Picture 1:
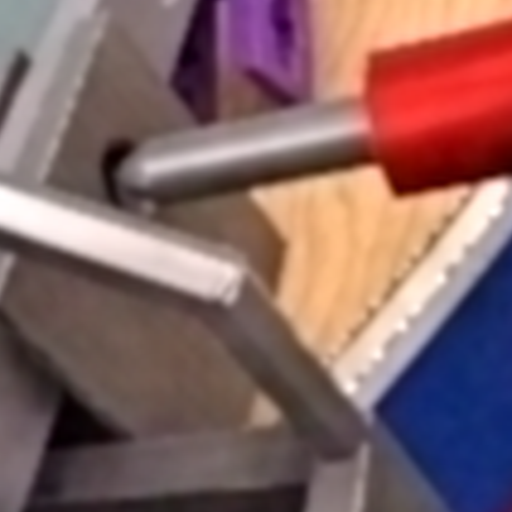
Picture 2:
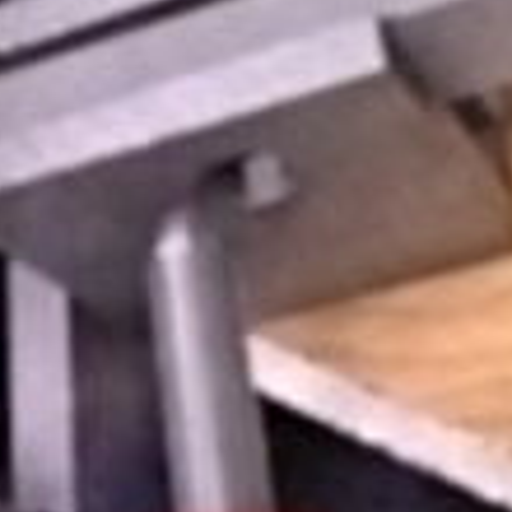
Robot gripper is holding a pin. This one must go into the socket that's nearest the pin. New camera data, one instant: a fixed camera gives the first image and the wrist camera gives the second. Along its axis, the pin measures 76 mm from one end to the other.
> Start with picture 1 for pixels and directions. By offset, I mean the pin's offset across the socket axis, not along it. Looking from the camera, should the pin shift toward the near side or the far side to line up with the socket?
Far side
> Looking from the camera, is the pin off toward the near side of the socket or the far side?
Near side
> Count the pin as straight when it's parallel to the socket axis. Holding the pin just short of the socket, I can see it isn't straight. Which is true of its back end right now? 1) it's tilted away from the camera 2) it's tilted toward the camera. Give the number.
1
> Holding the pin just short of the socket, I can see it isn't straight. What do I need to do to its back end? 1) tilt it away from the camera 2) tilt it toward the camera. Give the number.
2
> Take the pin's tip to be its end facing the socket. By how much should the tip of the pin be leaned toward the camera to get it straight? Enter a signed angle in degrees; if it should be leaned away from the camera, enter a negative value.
-4°
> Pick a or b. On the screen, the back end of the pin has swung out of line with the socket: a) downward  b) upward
a
